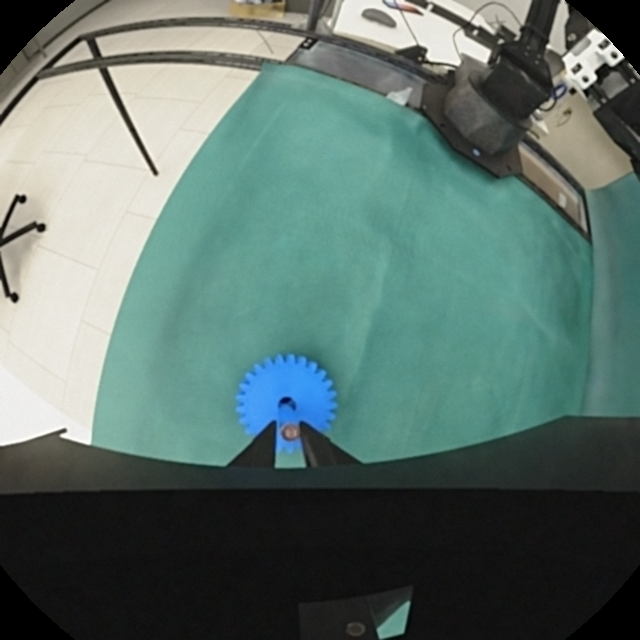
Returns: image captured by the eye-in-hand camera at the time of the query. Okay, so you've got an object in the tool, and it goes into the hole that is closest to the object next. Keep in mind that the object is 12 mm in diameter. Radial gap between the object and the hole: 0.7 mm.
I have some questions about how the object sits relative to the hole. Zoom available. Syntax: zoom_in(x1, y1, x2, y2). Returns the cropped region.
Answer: zoom_in(240, 350, 340, 450)
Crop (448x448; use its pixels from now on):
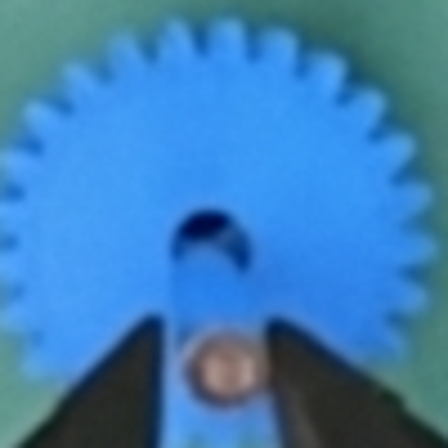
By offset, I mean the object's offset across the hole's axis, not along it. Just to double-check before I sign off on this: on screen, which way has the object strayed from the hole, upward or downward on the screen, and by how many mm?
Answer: Downward, 3.5 mm
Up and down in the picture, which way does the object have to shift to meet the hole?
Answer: Up
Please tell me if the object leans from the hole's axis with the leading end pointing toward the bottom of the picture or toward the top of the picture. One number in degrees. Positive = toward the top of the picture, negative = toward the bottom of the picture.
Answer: 1
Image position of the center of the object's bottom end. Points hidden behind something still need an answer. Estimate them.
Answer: [204, 282]
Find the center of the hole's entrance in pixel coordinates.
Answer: [211, 248]
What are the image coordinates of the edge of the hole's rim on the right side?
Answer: [250, 248]
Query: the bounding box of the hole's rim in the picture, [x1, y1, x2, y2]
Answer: [172, 211, 250, 285]
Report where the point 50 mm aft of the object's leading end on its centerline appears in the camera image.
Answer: [226, 371]
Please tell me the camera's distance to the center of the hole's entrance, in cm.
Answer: 22.2 cm
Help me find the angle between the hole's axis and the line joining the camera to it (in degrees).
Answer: 11°
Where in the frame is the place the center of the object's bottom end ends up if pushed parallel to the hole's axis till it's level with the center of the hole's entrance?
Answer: [200, 267]
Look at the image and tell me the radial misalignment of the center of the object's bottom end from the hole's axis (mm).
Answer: 3.9 mm
